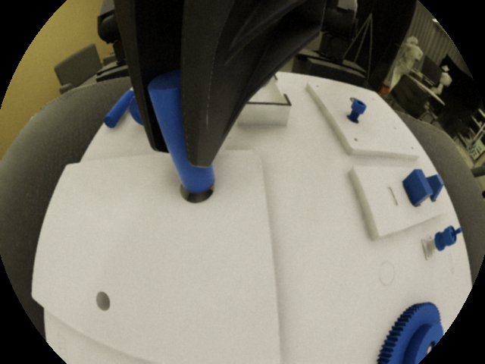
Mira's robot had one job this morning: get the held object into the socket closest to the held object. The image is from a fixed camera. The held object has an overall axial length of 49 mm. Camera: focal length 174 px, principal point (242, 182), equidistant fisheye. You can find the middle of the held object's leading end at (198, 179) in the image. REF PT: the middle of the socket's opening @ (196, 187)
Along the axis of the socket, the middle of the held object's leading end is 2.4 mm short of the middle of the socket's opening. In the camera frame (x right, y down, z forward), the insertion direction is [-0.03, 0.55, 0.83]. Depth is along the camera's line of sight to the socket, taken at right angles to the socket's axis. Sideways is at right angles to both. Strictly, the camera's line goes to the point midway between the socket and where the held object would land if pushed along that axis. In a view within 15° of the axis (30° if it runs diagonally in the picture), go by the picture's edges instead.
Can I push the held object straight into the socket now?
Not yet. Move the held object 2 mm to the left and 2 mm toward the viewer. Then push it straight in.
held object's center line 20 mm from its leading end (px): (190, 149)
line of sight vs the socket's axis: 34 deg
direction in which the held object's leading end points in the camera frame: [-0.05, 0.56, 0.83]
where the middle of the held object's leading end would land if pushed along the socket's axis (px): (199, 182)
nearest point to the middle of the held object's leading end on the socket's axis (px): (195, 184)
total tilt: 1 deg
